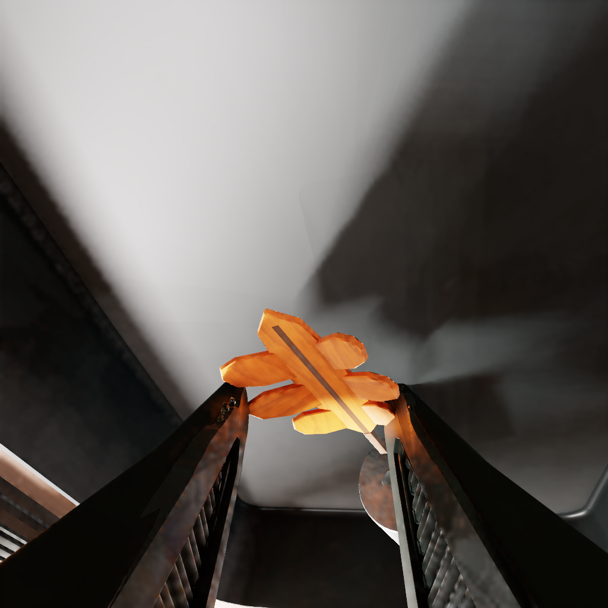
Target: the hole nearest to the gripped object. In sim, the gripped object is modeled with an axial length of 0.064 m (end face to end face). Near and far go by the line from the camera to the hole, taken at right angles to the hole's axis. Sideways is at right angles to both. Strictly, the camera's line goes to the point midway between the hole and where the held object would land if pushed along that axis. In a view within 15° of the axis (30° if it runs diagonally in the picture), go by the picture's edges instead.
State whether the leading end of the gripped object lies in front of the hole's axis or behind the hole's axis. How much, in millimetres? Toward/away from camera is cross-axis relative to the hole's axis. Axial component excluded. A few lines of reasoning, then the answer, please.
Leading end at (384, 450), hole at (405, 475)
Gap along the axis ≈ 5.0 mm
Pushed straight in, it lands at (391, 459)
Its miss has a component of 22.2 px away from the viewer
Scale that way ≈ 3.19 px/mm
Offset = 22.2 / 3.19 = 7.0 mm
Final answer: behind, 7.0 mm
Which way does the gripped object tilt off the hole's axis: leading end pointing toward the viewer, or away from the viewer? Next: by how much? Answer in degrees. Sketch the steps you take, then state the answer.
Leading end at (384, 450)
50 mm back along its center line: (301, 353)
If it were straight, that would be at (293, 340)
The difference has a component of 14.3 px toward the viewer
At about 2.65 px/mm, that's 14.3 / 2.65 = 5.4 mm
Its tail end leans asin(5.4 / 50) = 6° that way, so its leading end points away from the viewer
Final answer: away, 6 deg
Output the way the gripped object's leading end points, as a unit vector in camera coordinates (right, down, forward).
[0.48, 0.64, 0.60]
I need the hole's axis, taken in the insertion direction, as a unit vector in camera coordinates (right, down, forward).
[0.51, 0.69, 0.51]
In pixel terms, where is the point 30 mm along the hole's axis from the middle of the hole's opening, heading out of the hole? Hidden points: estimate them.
(358, 418)
